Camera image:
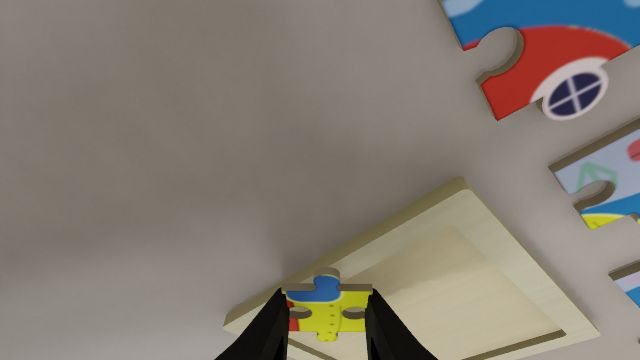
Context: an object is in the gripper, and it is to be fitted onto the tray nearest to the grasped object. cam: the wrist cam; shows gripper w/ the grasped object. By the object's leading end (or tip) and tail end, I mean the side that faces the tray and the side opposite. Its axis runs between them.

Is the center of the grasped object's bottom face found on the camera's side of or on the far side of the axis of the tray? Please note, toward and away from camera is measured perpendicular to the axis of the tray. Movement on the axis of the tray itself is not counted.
Camera's side
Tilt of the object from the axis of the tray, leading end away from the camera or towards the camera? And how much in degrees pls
Towards, 1°
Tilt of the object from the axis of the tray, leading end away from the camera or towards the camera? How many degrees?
Towards, 1°
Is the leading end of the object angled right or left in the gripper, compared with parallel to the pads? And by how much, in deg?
Unclear from this view: somewhere between 10° left and 22° right. I'd look again from closer, or from another side.
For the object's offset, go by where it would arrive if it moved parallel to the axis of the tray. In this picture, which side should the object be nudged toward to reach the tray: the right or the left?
It should be nudged toward the right.
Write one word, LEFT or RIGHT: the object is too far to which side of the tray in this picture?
LEFT
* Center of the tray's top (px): (408, 325)
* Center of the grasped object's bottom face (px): (327, 305)
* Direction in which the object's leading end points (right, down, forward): [0.02, -0.64, 0.76]
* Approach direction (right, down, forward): [0.02, -0.63, 0.78]
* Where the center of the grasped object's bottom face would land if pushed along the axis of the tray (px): (327, 295)
